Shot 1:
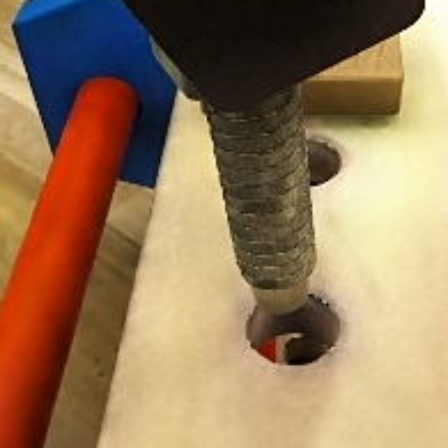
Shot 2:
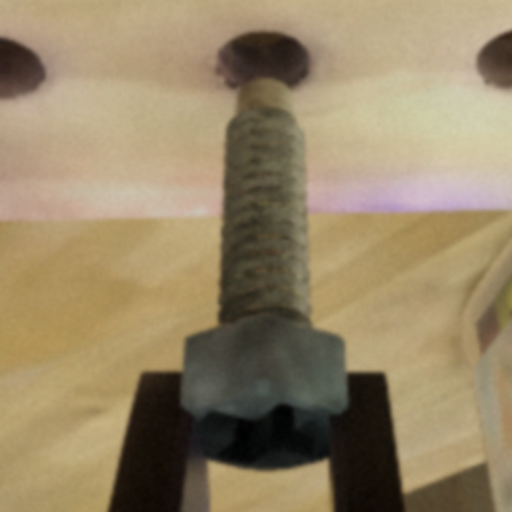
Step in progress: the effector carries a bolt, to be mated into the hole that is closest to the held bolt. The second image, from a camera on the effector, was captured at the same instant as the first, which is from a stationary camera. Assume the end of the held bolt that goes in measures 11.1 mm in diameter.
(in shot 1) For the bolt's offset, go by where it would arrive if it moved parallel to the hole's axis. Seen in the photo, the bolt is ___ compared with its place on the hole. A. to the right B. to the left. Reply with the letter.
B
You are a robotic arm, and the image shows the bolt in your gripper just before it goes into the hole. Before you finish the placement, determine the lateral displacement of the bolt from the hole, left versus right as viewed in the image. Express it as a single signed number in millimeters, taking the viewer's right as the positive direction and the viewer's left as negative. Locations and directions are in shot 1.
-1.5 mm
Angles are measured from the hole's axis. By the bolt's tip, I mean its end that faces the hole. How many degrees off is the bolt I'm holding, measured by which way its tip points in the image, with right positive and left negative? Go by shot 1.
4.0°
